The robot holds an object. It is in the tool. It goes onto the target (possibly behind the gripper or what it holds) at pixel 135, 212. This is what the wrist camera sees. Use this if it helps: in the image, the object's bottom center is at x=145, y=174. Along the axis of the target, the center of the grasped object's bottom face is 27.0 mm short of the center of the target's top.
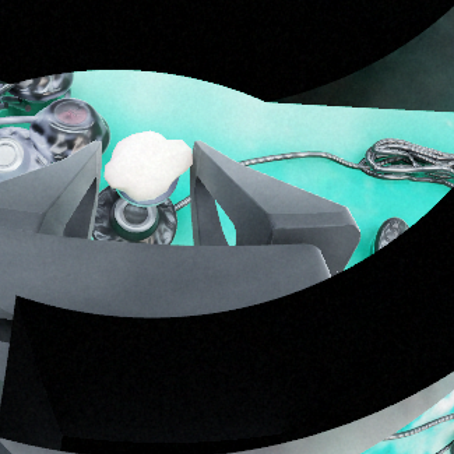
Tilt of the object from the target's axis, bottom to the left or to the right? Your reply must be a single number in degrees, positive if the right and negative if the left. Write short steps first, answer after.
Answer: Bottom at x=145, y=174
10 mm back along its center line: x=146, y=169
If it were straight, that would be at x=148, y=163
The difference has a component of 0.6 px to the left
At about 2.86 px/mm, that's 0.6 / 2.86 = 0.2 mm
Its top leans asin(0.2 / 10) = 1° that way, so its bottom points to the right
Final answer: 1
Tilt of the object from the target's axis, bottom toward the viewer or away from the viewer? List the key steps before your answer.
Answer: If it were straight, the object would be seen about 24° from end-on
It's seen about 10° from end-on
Its top leans 24 - 10 = 14° toward the viewer, so its bottom points away from the viewer
Final answer: Away
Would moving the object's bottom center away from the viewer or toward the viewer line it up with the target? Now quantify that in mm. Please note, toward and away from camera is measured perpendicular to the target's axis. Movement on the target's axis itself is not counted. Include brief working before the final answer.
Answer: Bottom at x=145, y=174, target at x=135, y=212
Gap along the axis ≈ 27.0 mm
Pushed straight on, it lands at x=138, y=198
Its miss has a component of 14.2 px away from the viewer
Scale that way ≈ 2.16 px/mm
Offset = 14.2 / 2.16 = 6.6 mm
Final answer: 6.6 mm toward
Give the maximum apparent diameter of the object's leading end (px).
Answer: 67
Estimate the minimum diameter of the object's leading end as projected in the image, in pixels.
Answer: 65
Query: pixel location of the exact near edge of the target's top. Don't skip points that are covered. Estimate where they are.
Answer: x=129, y=231
